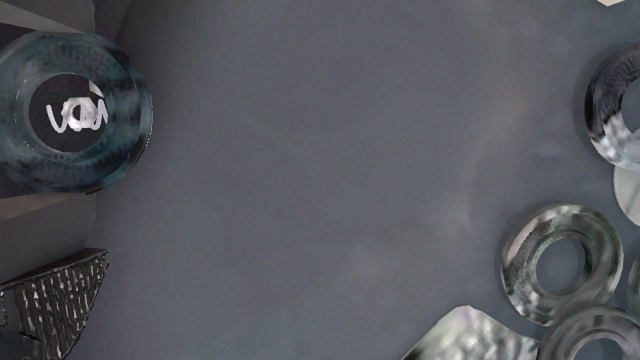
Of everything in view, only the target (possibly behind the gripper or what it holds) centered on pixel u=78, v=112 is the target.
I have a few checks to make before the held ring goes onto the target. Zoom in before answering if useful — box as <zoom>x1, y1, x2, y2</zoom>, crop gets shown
<zoom>0, 10, 270, 280</zoom>
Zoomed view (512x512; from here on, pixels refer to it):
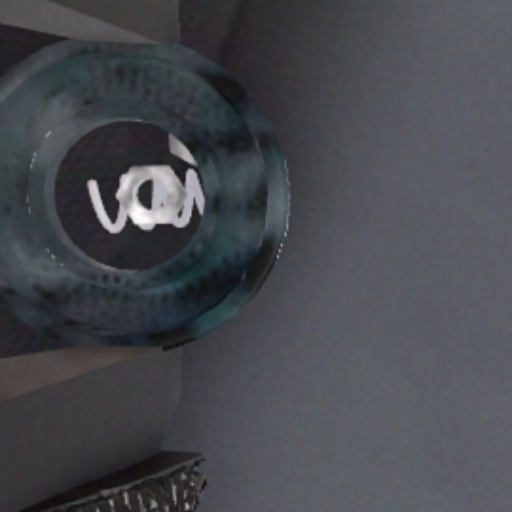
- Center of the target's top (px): (149,193)
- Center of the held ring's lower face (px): (133,196)
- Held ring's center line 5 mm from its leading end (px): (124,195)
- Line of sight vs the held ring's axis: 13°
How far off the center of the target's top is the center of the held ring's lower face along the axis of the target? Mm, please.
Hard to tell when looking along the axis: roughly 0 to 11 mm. A side view would settle it.
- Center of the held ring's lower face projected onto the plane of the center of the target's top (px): (137,195)
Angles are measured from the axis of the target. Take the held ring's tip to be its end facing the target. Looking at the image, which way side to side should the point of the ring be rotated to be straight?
Left
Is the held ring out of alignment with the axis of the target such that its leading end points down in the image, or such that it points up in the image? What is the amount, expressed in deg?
Down, 2°
